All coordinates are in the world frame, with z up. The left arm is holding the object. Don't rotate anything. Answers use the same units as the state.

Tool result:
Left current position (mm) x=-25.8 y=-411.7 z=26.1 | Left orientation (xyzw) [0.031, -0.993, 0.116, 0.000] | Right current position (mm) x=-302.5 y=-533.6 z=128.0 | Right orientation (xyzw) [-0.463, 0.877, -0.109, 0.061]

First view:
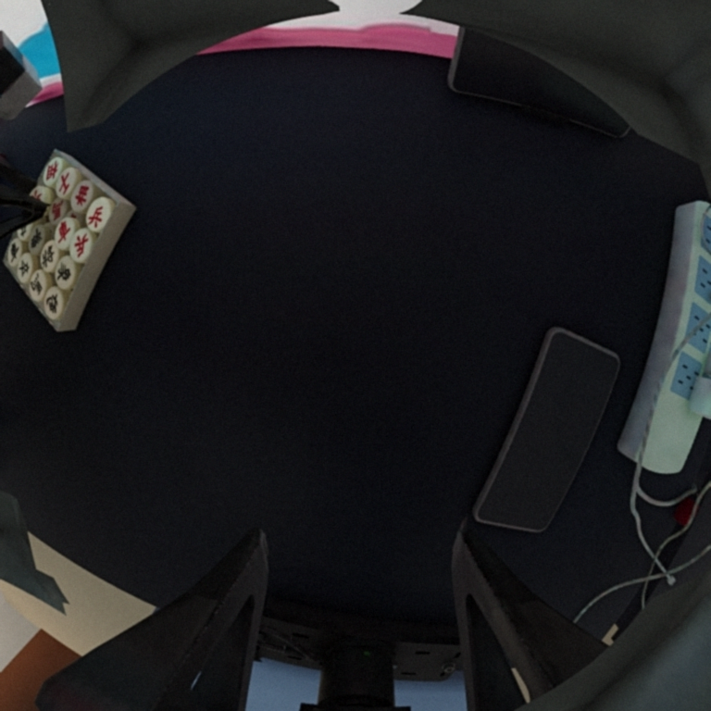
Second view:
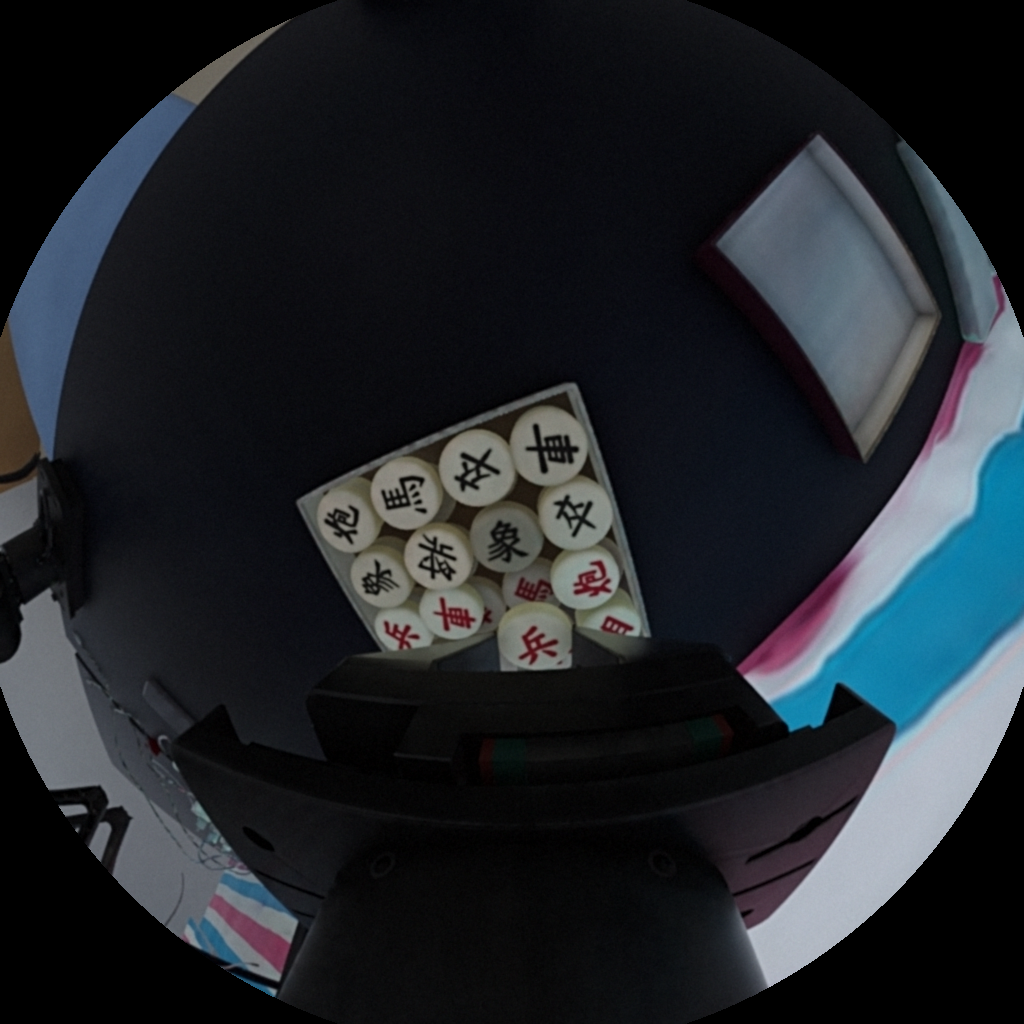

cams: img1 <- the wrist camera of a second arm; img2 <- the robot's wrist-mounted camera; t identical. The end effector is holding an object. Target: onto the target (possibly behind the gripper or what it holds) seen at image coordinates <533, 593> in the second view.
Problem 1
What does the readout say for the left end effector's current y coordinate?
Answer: -411.7
